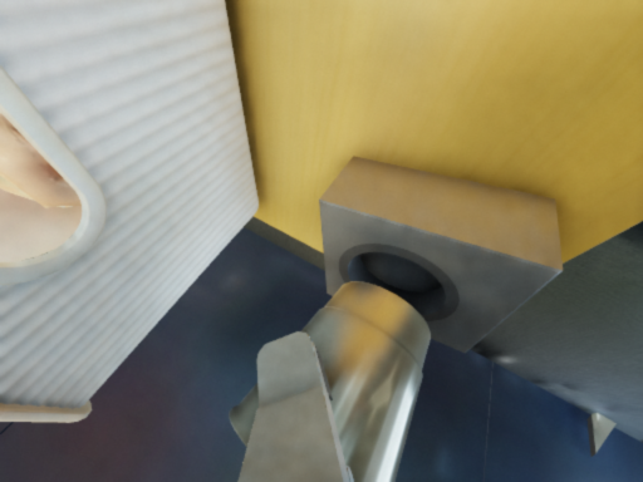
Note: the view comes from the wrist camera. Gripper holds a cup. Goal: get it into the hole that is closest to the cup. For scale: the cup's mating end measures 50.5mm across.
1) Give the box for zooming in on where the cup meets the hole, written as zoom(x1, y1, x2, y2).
zoom(250, 202, 530, 482)
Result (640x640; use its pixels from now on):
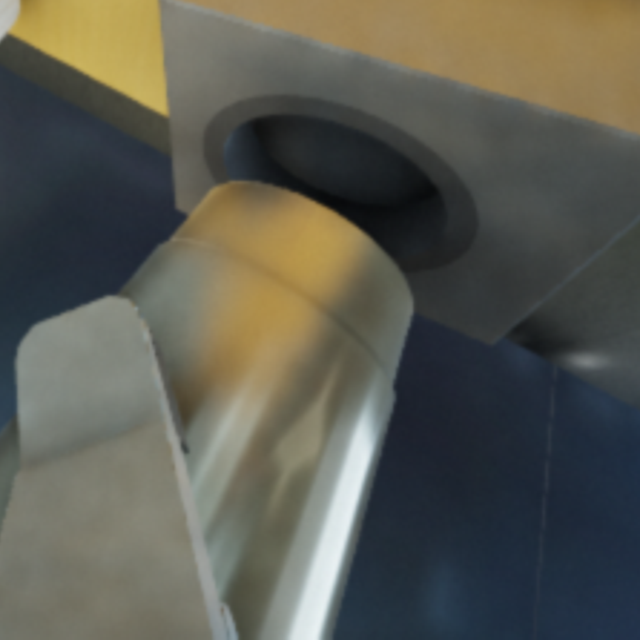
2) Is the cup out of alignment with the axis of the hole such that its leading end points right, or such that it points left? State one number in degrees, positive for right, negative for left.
+6.4
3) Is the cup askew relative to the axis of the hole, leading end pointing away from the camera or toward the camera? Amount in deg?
Toward, 2.4 degrees
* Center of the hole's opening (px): (325, 192)
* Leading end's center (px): (303, 250)
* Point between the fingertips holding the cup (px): (152, 408)
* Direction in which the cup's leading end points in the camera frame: [0.56, -0.67, 0.49]
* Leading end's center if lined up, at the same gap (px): (303, 250)
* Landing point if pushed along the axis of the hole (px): (325, 192)
